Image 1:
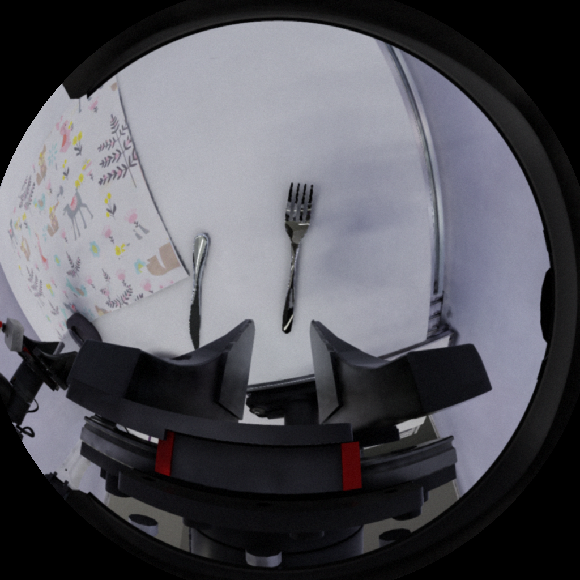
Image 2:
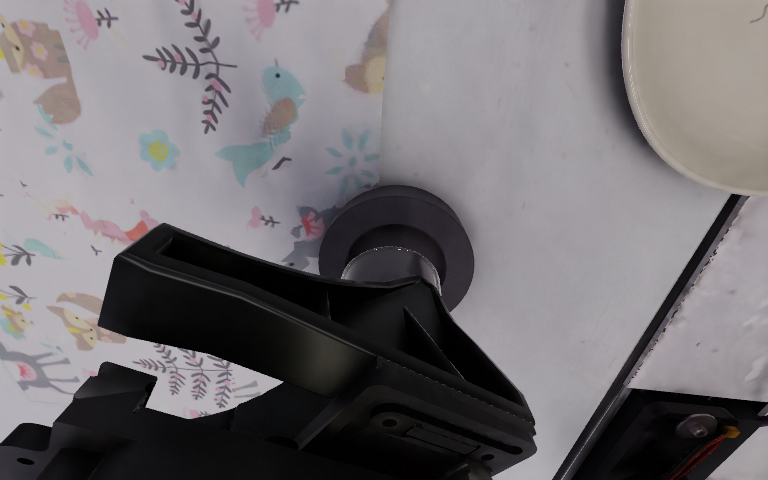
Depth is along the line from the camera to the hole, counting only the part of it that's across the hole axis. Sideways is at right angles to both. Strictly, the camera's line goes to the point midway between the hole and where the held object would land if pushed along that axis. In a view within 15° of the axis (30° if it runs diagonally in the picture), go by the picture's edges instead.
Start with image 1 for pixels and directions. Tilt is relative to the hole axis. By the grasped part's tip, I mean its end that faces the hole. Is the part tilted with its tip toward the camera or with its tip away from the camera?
It's tilted 7° with its tip toward the camera.
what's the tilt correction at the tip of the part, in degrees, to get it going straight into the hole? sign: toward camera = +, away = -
-7°
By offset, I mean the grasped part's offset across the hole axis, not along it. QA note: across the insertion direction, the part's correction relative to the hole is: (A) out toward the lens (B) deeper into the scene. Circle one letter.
A
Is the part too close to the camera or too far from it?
Too far
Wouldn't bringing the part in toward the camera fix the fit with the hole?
Yes
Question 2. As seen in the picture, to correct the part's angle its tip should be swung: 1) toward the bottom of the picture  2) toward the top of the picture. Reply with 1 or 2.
1
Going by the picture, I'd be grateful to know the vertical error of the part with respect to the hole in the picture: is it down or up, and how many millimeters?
Up, 4 mm
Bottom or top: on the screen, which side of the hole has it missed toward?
top
